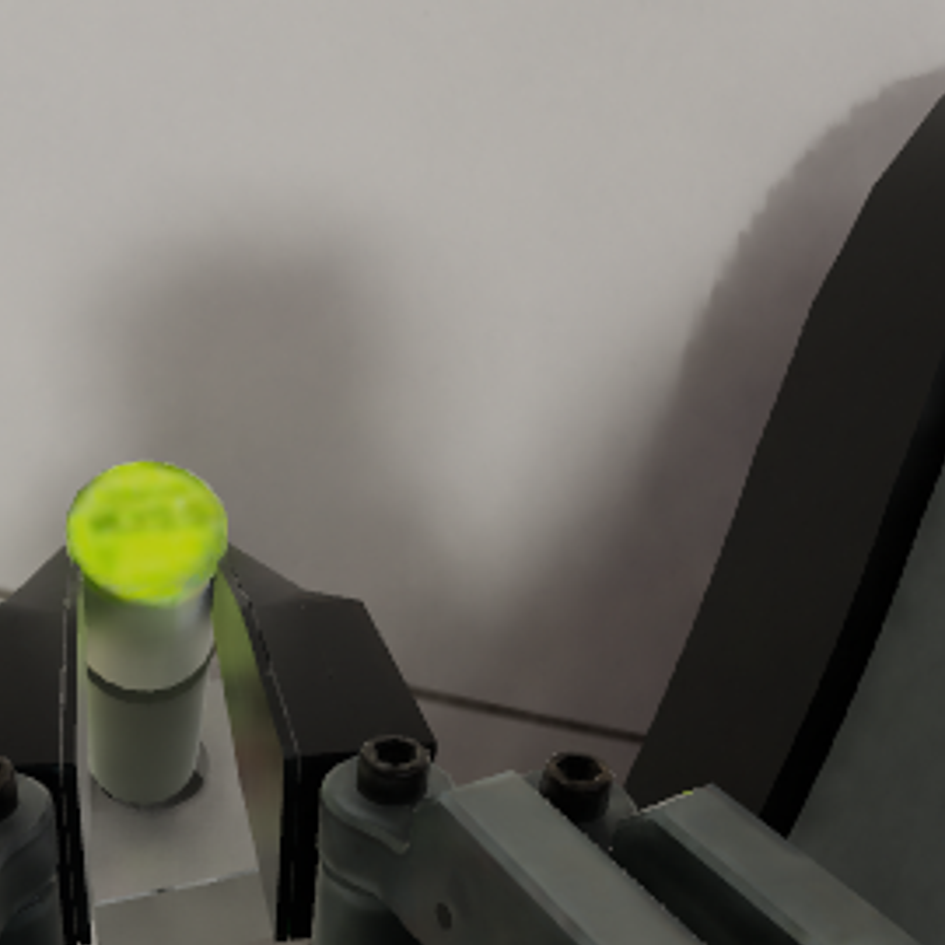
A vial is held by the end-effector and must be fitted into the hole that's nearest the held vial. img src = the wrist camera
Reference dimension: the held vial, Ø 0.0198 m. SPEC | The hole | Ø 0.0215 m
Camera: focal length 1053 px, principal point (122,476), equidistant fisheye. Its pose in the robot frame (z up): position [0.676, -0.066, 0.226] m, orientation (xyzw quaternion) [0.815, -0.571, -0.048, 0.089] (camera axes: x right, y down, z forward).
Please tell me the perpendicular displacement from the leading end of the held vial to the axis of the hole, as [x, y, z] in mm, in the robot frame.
[1.1, -1.2, -1.1]

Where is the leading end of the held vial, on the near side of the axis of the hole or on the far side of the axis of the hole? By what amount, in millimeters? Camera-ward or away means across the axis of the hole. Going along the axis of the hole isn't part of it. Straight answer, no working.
1 mm to the near side

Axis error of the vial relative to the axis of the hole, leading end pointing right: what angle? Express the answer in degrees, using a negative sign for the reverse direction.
-1

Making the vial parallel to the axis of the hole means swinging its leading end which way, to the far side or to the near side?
near side

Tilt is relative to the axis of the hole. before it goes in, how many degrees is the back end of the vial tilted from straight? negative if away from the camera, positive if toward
+17°

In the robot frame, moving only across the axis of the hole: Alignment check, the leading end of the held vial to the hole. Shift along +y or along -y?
-y

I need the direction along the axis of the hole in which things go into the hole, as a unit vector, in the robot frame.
[-0.83, -0.36, -0.43]

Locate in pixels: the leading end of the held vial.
(142,756)

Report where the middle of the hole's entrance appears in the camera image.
(151,763)

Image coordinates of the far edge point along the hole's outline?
(149,719)

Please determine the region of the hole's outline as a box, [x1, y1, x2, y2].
[92, 719, 209, 810]

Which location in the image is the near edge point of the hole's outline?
(153,811)

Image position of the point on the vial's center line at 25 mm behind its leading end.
(143,701)

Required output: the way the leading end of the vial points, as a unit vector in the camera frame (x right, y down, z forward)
[0.01, 0.59, 0.81]

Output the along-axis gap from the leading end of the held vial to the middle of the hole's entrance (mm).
4

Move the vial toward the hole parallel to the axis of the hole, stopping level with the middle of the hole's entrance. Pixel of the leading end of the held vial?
(143,769)

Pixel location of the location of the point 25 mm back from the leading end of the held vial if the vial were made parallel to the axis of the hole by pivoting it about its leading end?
(138,665)

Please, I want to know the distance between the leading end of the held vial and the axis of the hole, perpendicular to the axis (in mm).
2
